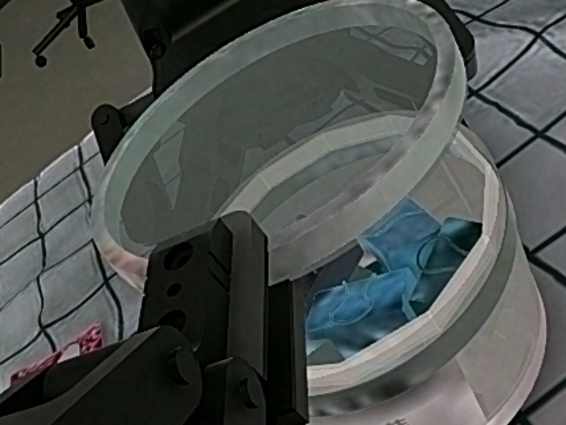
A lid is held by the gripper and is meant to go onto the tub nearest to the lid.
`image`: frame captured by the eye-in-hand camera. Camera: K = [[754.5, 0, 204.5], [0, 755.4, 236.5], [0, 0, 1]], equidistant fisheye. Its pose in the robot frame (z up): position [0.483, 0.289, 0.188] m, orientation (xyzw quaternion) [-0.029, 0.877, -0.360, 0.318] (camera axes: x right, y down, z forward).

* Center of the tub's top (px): [332, 229]
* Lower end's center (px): [275, 143]
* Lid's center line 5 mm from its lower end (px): [266, 128]
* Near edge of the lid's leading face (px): [348, 250]
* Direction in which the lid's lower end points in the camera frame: [0.52, 0.66, 0.54]
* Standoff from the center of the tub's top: 33.9 mm
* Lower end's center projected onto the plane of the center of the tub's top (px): [335, 231]
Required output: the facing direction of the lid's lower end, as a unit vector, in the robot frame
[0.01, 0.02, -1.00]
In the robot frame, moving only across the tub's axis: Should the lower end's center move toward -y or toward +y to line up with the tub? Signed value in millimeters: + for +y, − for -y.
-1.0
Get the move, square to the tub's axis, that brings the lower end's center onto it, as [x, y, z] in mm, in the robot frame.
[1.0, -1.0, 0.0]
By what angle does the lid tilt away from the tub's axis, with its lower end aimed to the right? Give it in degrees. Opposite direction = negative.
-1
